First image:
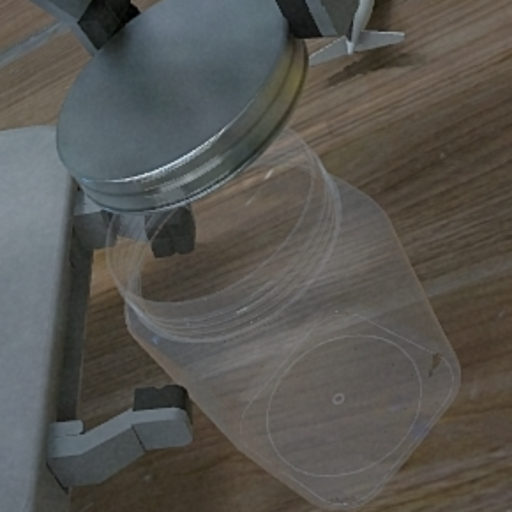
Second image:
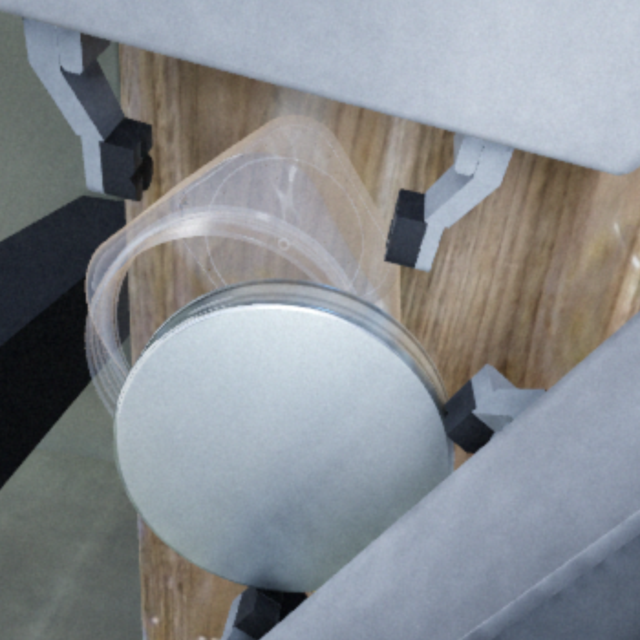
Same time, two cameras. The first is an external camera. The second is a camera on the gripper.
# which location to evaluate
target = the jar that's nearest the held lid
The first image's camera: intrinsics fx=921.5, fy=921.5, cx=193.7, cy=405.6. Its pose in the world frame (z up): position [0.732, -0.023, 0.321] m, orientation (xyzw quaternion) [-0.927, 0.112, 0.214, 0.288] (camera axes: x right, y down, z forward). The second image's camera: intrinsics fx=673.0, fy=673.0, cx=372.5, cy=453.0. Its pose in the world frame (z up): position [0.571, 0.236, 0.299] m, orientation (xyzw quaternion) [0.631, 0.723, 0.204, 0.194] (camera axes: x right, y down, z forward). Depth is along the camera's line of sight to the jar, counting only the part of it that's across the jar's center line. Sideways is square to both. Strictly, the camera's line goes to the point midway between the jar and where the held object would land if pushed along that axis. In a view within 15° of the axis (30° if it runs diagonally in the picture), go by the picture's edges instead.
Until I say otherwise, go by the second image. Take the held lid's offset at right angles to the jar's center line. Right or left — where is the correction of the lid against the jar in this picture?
Left
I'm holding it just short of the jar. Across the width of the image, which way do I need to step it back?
To the left.
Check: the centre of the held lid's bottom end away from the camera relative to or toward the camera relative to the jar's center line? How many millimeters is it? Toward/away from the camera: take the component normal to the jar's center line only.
away, 0.6 mm
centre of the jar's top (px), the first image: [205, 208]
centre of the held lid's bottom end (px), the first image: [187, 111]
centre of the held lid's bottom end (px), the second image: [291, 436]
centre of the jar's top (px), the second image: [223, 369]
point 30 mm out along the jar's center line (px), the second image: [196, 423]
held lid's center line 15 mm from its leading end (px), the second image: [283, 467]
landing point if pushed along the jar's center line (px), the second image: [300, 399]
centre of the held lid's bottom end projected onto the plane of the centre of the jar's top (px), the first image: [216, 155]
